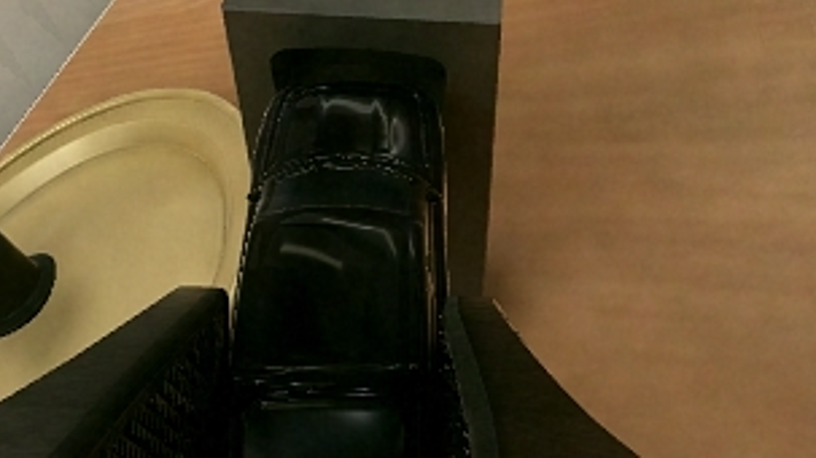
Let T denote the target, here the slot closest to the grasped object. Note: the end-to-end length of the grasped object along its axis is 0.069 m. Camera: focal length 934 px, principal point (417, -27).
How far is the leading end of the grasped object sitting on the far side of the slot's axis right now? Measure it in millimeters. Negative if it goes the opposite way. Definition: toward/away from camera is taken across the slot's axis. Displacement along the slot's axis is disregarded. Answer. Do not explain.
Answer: -0.4
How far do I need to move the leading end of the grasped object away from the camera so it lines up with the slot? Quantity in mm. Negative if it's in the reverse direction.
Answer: 0.4
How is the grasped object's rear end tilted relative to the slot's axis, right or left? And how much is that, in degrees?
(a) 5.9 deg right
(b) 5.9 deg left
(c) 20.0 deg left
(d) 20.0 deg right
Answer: a
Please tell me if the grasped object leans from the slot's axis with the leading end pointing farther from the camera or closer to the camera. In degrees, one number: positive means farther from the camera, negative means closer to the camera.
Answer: -5.4
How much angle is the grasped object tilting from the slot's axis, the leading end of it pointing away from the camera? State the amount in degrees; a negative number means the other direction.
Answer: -5.4
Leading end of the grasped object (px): (355, 89)
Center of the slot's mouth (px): (358, 79)
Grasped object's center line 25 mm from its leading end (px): (346, 230)
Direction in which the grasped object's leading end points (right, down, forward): [0.00, -0.70, 0.71]
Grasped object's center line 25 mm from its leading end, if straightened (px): (330, 218)
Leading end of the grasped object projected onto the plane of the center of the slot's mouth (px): (357, 77)
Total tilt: 8.0 deg
